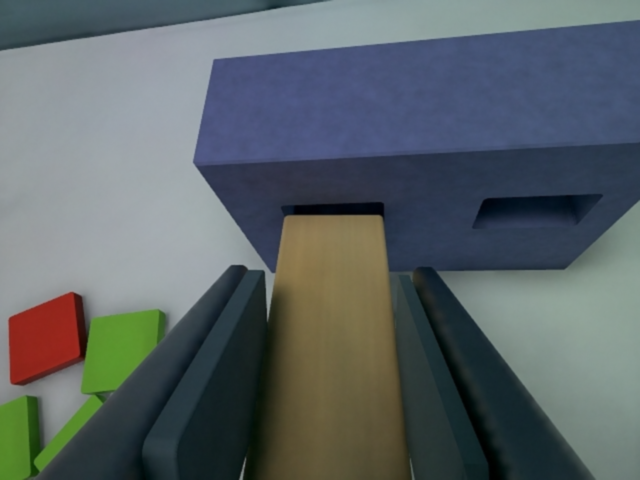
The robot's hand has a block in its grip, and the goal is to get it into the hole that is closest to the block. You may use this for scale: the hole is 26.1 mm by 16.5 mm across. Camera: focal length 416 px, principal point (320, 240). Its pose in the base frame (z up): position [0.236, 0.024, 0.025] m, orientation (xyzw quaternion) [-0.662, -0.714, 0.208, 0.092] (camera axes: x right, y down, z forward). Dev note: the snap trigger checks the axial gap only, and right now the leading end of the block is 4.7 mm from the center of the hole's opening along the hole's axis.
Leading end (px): (333, 235)
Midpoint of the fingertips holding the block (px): (330, 322)
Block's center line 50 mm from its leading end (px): (329, 429)
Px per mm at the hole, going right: 3.8
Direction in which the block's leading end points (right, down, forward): [0.04, -0.68, 0.73]
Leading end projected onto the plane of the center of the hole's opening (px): (334, 219)
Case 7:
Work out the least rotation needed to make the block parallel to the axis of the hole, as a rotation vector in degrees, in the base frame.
[-1, 22, -3]
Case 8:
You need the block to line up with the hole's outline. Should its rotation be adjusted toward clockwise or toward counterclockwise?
It should be adjusted toward counterclockwise.
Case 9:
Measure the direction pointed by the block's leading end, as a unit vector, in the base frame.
[-0.92, -0.11, -0.38]
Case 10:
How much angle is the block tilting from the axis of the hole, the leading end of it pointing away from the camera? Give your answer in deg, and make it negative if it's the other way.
22.4
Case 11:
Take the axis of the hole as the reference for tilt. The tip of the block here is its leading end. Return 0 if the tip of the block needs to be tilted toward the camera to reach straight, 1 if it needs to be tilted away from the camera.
0
